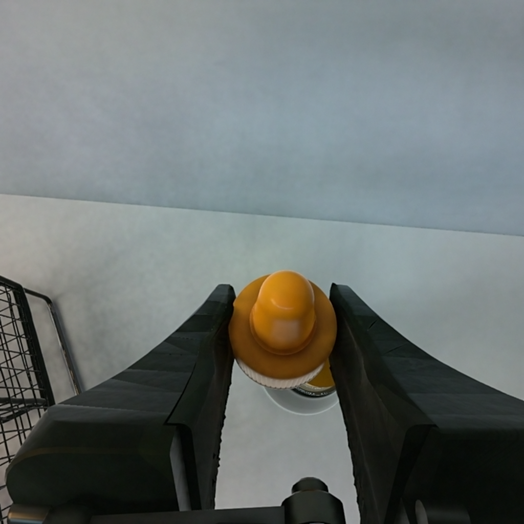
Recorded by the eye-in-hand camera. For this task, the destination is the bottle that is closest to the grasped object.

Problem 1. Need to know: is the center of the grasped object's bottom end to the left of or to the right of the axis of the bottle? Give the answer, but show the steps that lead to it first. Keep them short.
Leading end at [280, 337], bottle at [321, 354]
Gap along the axis ≈ 34.1 mm
Pushed straight on, it lands at [277, 347]
Its miss has a component of 43.9 px to the left
Scale that way ≈ 2.45 px/mm
Offset = 43.9 / 2.45 = 17.9 mm
Final answer: left

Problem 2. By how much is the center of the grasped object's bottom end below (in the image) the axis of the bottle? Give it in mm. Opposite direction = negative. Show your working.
Leading end at [280, 337], bottle at [321, 354]
Gap along the axis ≈ 34.1 mm
Pushed straight on, it lands at [277, 347]
Its miss has a component of 6.7 px toward the top of the picture
Scale that way ≈ 2.51 px/mm
Offset = 6.7 / 2.51 = 2.7 mm
Final answer: -2.7

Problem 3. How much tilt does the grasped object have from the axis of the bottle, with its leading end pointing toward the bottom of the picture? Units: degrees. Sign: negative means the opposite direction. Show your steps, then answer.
Leading end at [280, 337]
30 mm back along its center line: [285, 312]
If it were straight, that would be at [285, 322]
The difference has a component of 10.4 px toward the top of the picture
At about 4.07 px/mm, that's 10.4 / 4.07 = 2.6 mm
Its back end leans asin(2.6 / 30) = 5° that way, so its leading end points toward the bottom of the picture
Final answer: 5

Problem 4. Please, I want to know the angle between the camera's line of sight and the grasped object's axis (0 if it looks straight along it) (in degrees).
12°

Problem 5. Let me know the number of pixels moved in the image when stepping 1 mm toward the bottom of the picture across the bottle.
2.5

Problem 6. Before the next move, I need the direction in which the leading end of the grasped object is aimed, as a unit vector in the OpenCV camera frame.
[0.01, 0.40, 0.92]
